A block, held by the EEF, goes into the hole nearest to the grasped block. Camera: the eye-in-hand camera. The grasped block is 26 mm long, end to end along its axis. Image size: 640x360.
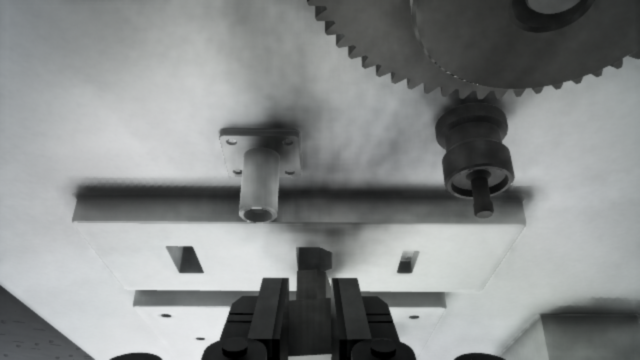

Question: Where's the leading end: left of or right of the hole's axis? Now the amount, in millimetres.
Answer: right, 0.4 mm

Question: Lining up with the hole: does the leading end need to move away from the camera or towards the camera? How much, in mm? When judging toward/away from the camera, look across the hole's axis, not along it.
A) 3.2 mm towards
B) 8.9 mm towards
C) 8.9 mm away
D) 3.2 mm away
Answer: B

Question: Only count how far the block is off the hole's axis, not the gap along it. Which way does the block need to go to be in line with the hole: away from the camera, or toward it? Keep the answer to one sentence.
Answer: It needs to go toward the camera.

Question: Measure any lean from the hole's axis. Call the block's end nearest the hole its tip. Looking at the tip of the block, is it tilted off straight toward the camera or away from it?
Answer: Away

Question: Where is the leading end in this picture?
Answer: x=315, y=282

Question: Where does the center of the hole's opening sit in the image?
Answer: x=314, y=261

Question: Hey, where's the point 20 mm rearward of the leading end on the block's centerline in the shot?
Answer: x=315, y=347

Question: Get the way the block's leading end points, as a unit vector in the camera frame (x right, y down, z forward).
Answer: [0.00, -0.81, 0.59]

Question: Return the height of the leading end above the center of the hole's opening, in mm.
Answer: 3.1 mm

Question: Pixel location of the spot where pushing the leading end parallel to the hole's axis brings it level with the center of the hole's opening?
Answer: x=315, y=272

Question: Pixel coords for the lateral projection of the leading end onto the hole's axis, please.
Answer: x=314, y=271
